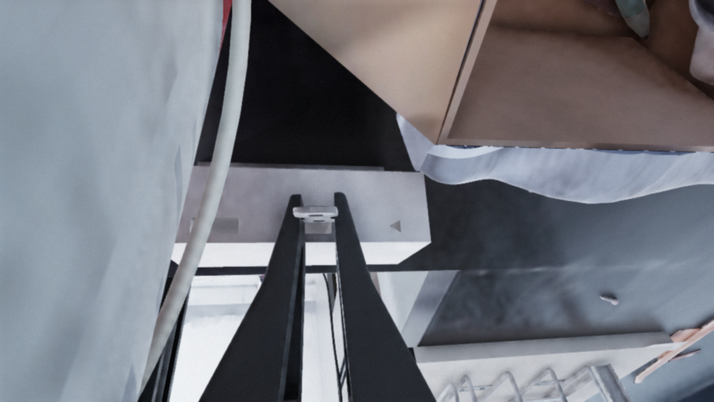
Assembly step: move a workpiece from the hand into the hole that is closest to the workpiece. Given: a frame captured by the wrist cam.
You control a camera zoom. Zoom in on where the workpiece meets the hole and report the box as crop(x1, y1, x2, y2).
crop(270, 140, 390, 260)
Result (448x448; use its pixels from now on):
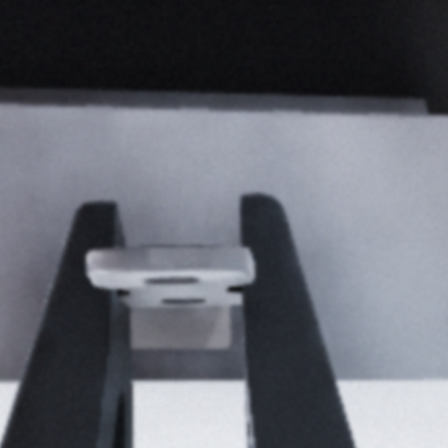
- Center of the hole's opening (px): (147, 319)
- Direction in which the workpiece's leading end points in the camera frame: [-0.06, 0.11, 0.99]
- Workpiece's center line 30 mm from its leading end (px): (172, 269)
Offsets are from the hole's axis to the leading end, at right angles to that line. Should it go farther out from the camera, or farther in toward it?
Farther in toward the camera, 1.7 mm.
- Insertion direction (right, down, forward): [-0.18, 0.32, 0.93]
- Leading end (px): (186, 297)
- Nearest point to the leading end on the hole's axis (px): (151, 305)
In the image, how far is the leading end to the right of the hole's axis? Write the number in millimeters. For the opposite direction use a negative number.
2.9
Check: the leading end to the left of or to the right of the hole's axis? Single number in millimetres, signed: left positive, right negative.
-2.9
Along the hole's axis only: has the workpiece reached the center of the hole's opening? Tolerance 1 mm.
No
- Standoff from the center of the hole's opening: 4.7 mm
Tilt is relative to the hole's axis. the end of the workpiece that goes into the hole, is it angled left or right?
right
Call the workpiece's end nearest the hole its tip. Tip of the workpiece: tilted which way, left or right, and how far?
3° to the right
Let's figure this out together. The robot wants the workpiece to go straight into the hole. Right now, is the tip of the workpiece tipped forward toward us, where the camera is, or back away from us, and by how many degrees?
Back away from us, 14 degrees.
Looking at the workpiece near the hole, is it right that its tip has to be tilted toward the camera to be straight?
Yes
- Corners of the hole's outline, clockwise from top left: (64, 290), (229, 291), (230, 348), (63, 348)
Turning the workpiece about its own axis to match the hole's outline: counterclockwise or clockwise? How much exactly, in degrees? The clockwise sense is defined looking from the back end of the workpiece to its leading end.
Clockwise, 1 degree
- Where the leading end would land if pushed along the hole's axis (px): (182, 310)
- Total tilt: 14 degrees
